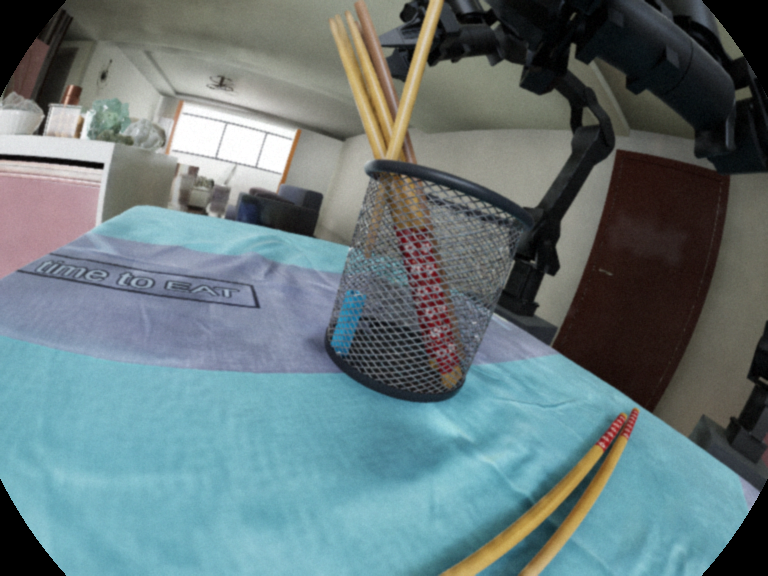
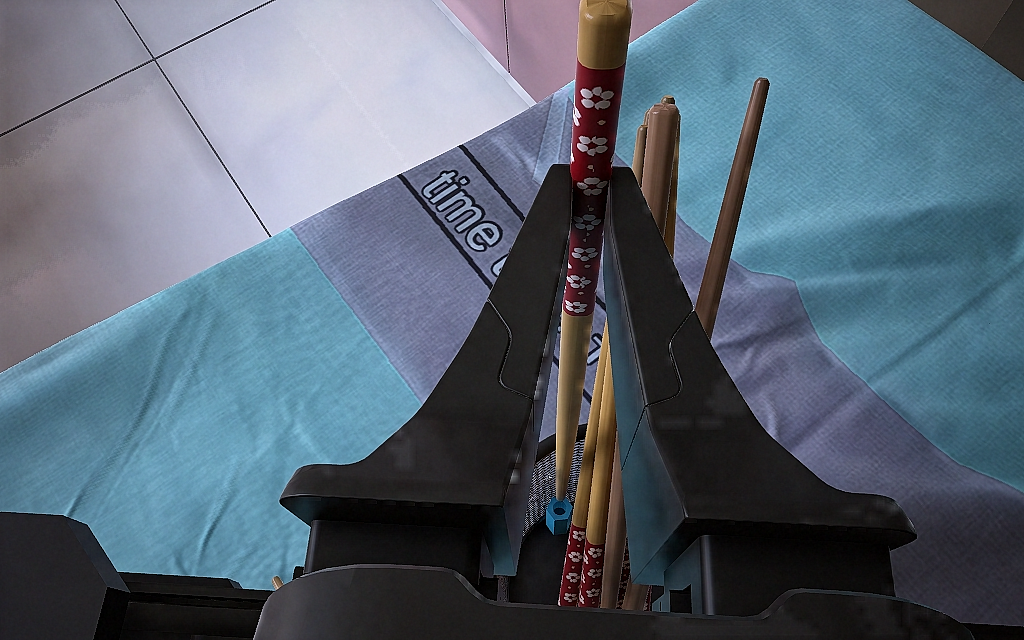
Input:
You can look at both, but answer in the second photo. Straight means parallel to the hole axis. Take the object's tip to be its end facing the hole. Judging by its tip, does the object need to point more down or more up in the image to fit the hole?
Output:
up

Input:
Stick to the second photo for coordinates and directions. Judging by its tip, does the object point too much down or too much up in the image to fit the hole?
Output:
down

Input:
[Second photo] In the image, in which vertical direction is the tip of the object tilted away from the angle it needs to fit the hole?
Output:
Down
